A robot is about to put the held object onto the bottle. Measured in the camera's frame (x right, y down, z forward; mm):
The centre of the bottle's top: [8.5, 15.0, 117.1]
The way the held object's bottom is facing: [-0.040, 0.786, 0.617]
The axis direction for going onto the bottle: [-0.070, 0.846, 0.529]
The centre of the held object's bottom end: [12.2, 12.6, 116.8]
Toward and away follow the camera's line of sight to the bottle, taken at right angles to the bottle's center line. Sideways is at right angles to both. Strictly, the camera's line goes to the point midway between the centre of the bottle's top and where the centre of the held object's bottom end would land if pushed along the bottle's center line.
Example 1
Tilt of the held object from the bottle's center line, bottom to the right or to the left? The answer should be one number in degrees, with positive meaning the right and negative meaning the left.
1
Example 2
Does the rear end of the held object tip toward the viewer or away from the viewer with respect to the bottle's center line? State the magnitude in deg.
toward, 6 deg
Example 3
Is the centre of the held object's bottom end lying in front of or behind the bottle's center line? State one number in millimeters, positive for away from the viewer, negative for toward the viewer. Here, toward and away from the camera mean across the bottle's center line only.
1.6
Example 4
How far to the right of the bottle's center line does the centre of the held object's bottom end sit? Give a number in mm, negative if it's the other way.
3.3
